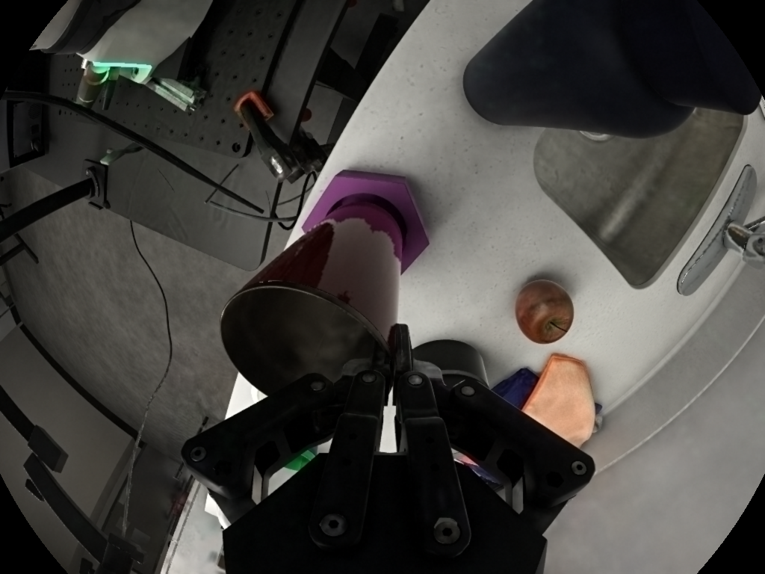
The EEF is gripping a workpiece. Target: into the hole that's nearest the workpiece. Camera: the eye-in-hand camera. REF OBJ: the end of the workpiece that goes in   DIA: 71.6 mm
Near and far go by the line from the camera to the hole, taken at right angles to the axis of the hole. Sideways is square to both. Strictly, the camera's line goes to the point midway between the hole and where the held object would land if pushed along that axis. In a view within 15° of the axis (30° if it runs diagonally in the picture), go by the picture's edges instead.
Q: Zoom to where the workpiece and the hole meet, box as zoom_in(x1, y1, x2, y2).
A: zoom_in(230, 180, 480, 430)
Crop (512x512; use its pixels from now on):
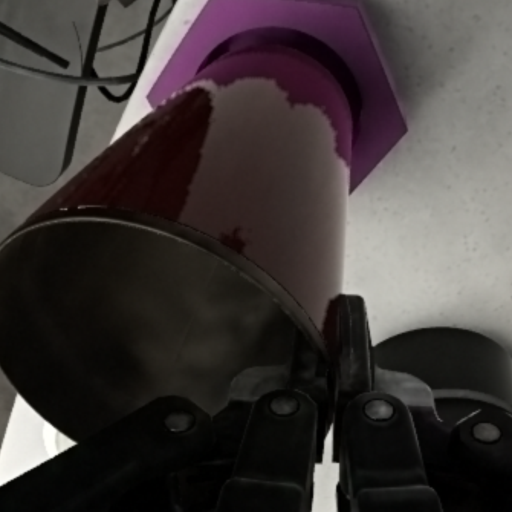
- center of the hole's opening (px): (274, 112)
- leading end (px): (269, 122)
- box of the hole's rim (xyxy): [189, 26, 361, 189]
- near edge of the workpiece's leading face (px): (298, 49)
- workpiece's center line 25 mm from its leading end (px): (255, 149)
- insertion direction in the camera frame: [0.08, -0.51, 0.85]
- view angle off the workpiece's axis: 26.8°
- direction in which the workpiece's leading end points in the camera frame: [0.15, -0.54, 0.83]
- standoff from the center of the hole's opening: 4 mm
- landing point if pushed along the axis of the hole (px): (271, 119)

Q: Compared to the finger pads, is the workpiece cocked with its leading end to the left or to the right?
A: right

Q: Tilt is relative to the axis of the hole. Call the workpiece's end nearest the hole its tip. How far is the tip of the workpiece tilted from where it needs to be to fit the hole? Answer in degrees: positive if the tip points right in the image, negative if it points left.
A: +2.9°

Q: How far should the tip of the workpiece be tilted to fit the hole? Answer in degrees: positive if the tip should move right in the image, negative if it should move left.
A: -2.9°

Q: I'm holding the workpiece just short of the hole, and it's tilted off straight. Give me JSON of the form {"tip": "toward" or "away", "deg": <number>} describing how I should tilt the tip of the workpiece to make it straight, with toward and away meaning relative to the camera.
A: {"tip": "away", "deg": 3.2}

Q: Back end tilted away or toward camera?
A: away

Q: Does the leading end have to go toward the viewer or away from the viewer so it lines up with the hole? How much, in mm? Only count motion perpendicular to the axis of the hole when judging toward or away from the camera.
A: 3 mm toward

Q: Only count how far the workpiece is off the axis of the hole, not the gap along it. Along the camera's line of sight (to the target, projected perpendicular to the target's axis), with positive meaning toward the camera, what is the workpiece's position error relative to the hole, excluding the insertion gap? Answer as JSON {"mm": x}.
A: {"mm": -3}
